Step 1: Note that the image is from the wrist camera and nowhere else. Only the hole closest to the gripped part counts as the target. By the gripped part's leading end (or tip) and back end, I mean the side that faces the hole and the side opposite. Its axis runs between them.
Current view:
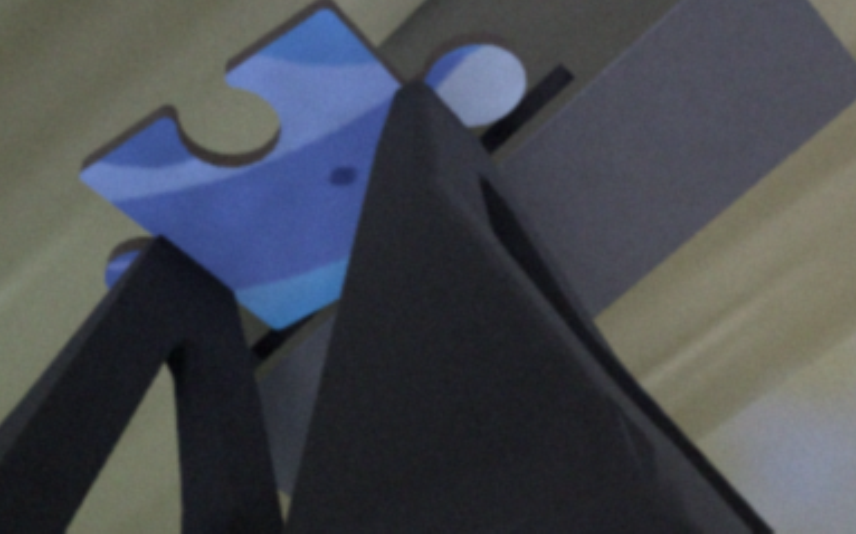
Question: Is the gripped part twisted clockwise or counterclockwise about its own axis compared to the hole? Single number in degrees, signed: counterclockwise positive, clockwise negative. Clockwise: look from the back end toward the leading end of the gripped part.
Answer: -14.7
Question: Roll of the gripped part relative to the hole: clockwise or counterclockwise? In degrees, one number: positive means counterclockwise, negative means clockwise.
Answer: -14.7
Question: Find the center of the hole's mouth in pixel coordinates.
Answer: (400, 222)
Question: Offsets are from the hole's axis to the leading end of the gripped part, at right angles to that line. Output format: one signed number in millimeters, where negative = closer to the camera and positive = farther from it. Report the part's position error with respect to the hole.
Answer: -14.6
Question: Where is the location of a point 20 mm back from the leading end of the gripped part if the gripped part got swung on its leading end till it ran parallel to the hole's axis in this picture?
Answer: (284, 180)
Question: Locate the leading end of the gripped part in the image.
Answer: (387, 265)
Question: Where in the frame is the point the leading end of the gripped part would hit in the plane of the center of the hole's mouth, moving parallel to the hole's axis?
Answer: (412, 285)
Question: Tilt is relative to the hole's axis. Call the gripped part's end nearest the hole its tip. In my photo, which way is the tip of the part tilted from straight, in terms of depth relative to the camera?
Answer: Away from the camera
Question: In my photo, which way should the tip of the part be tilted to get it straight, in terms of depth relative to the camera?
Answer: Toward the camera
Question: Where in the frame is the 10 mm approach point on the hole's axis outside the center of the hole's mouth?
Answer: (356, 184)
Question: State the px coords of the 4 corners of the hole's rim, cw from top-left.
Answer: (248, 349), (560, 62), (575, 78), (251, 373)
